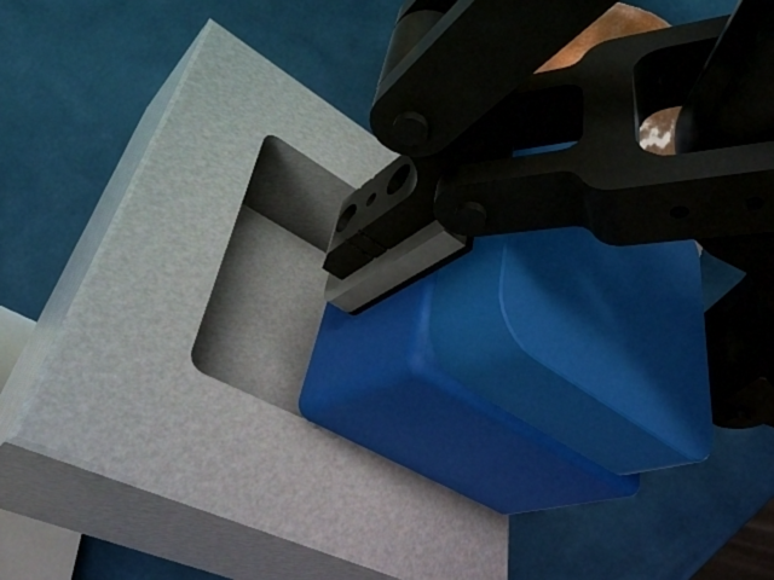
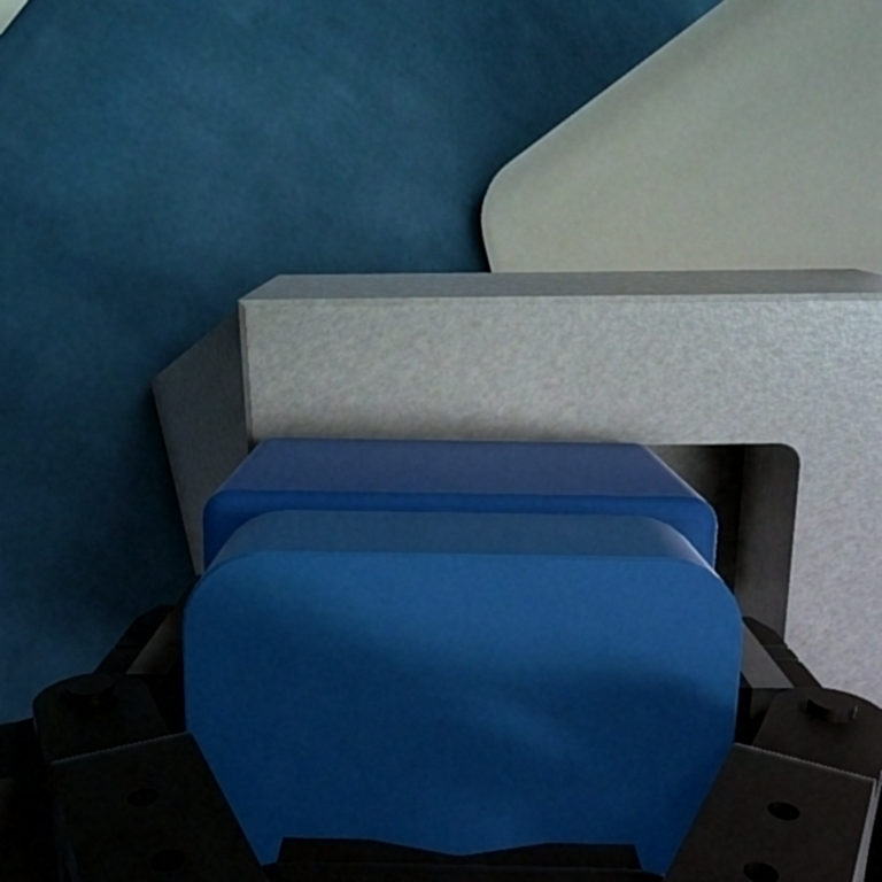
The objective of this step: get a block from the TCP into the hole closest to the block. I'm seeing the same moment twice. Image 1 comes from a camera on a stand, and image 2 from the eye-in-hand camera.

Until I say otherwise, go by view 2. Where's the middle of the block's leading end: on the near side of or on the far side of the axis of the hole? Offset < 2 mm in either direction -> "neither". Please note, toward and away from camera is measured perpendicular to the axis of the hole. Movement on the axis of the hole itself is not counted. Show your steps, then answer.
View 2: leading end at [450, 629], hole at [587, 635]
View 1: leading end at [433, 347], hole at [353, 301]
Let g be the gap along the axis, d the offset away from view 2's camera, and s the offset to the right in view 2
s ≈ -22.7 mm
In view 2 it looks -7.5 mm out along the axis: 0.47 g + 0.88 d + 0.13 s = -7.5
In view 1 it looks 10.7 mm out along the axis: 0.71 g + 0.48 d - 0.51 s = 10.7
Solving: g = 3.5 mm, d = -7.1 mm
Answer: Near side
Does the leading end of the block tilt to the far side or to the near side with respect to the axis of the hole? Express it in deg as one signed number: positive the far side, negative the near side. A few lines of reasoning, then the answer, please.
Leading end at [450, 629]
50 mm back along its center line: [458, 793]
If it were straight, that would be at [456, 819]
The difference has a component of 25.3 px to the near side
At about 7.4 px/mm, that's 25.3 / 7.4 = 3.4 mm
Its rear end leans asin(3.4 / 50) = 4° that way, so its leading end points to the far side
Answer: 4
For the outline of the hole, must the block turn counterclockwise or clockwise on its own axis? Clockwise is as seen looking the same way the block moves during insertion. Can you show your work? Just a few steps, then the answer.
Across its leading end, its midline runs from [256, 627] to [644, 632]
Matched to the hole, that would run from [257, 632] to [644, 627]
So it's rolled about 2° clockwise
Answer: Counterclockwise
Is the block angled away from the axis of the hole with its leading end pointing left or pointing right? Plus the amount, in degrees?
1° left
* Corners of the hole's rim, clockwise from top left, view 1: [266, 129], [462, 259], [445, 482], [186, 365]
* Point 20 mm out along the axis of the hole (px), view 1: [407, 267]
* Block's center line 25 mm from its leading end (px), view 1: [507, 316]
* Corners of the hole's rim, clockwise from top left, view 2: [385, 447], [802, 443], [769, 804], [394, 808]
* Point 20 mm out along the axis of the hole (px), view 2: [607, 695]
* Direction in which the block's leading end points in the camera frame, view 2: [-0.01, -0.19, 0.98]
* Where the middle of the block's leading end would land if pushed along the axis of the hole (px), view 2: [450, 620]
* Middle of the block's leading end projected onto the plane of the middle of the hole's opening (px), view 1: [424, 352]
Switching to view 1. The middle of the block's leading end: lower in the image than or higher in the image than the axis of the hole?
Lower
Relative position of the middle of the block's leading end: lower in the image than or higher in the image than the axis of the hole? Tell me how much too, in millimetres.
19.7 mm lower
